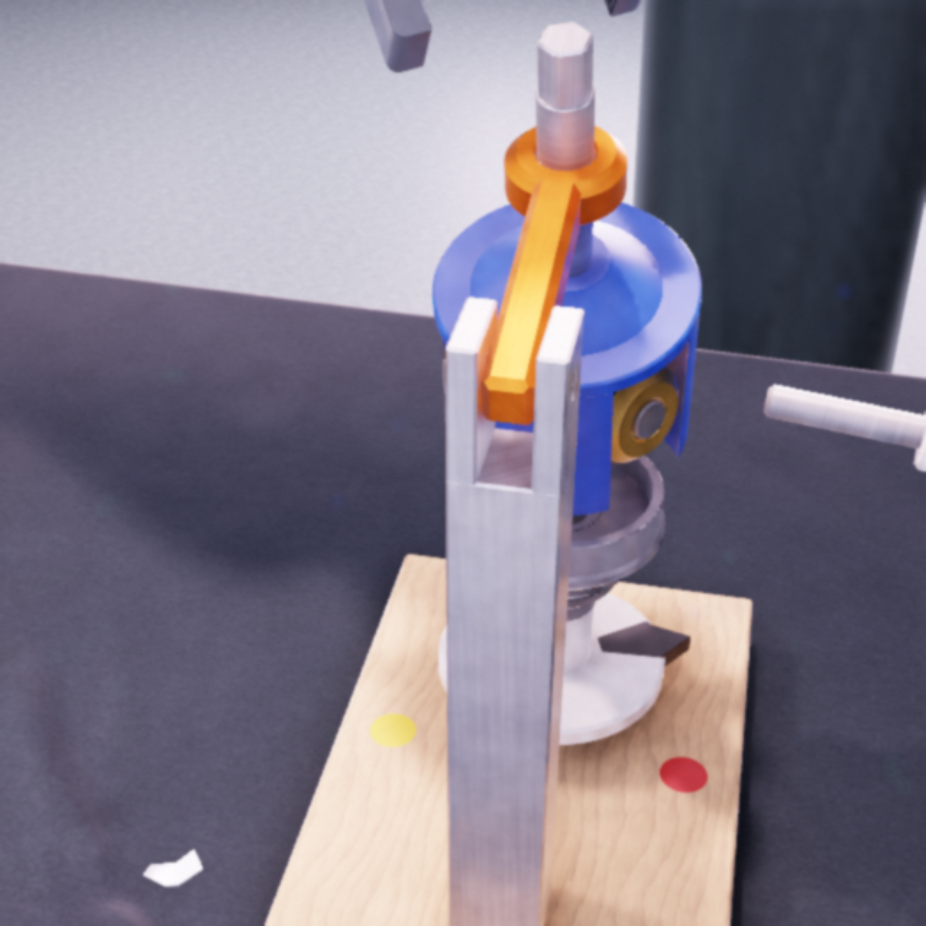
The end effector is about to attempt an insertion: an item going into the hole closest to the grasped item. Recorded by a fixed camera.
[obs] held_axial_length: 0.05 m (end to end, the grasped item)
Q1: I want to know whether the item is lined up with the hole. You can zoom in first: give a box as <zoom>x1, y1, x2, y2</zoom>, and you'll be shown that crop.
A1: <zoom>466, 170, 926, 630</zoom>
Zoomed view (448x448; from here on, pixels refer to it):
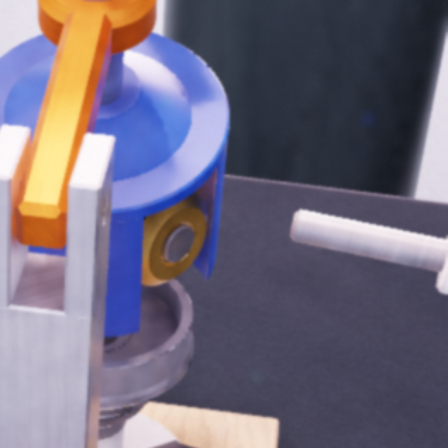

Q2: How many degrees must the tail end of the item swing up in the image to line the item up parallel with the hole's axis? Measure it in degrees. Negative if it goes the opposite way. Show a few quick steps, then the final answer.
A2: Leading end at (292, 224)
20 mm back along its center line: (400, 247)
If it were straight, that would be at (402, 237)
The difference has a component of 10.2 px down in the image
At about 5.45 px/mm, that's 10.2 / 5.45 = 1.9 mm
Its tail end leans asin(1.9 / 20) = 5° that way, so its leading end points up in the image
=> 5

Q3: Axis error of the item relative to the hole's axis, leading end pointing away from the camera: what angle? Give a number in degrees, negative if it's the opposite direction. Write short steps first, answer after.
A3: If it were straight, the item would be seen about 92° from end-on
It's seen about 90° from end-on
Its tail end leans 92 - 90 = 2° towards the camera, so its leading end points away from the camera
=> 2
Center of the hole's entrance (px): (105, 206)
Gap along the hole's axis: 35.1 mm
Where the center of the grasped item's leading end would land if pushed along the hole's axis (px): (105, 202)
